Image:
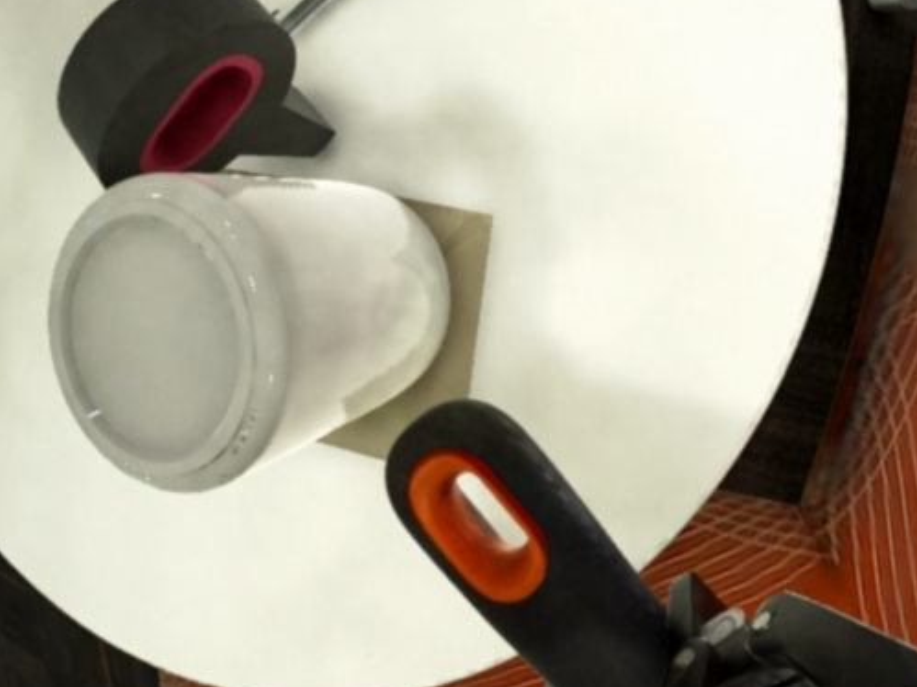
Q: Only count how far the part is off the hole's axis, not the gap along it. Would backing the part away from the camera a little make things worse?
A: No
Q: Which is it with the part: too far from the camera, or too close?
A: Too close to the camera, 20 mm.
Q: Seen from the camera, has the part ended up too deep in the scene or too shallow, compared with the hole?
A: Too shallow
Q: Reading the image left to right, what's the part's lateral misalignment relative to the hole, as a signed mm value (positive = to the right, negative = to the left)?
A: -9 mm
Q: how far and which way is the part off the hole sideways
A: 9 mm left
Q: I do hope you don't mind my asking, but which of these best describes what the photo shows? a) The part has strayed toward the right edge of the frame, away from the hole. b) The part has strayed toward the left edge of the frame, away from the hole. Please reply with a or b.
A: b
